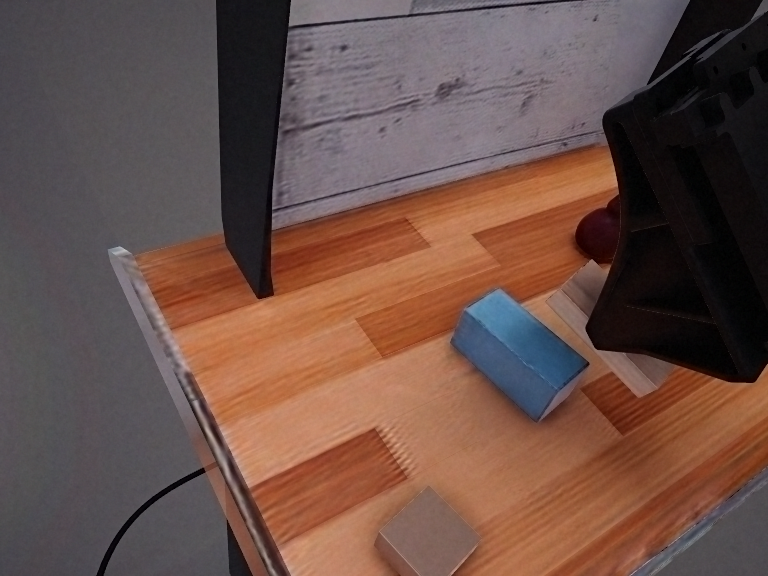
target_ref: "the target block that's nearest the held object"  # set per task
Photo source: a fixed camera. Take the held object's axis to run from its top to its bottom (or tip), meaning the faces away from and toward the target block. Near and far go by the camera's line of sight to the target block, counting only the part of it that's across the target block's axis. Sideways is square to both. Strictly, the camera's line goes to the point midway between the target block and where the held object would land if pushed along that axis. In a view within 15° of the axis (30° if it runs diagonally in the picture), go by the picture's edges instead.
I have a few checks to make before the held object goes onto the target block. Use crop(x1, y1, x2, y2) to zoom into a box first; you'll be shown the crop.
crop(378, 186, 768, 576)
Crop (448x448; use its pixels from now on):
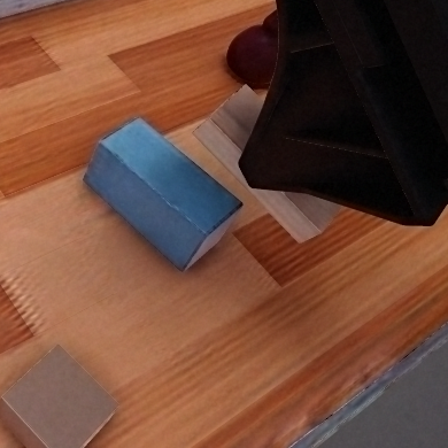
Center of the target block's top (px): (170, 171)
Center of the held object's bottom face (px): (261, 168)
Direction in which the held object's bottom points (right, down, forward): [-0.26, 0.44, 0.86]
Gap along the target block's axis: 15.0 mm
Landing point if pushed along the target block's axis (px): (246, 191)
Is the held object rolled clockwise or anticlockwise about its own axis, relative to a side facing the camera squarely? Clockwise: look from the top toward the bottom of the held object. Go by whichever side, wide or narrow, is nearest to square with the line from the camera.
Anticlockwise
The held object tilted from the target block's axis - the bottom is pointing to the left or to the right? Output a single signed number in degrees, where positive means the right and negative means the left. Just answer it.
-13.8
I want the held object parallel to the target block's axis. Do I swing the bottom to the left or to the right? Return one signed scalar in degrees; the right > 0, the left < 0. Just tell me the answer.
13.8
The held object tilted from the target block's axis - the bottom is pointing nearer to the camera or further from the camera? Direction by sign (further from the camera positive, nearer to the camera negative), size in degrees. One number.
10.2
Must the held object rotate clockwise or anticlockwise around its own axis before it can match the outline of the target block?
Clockwise
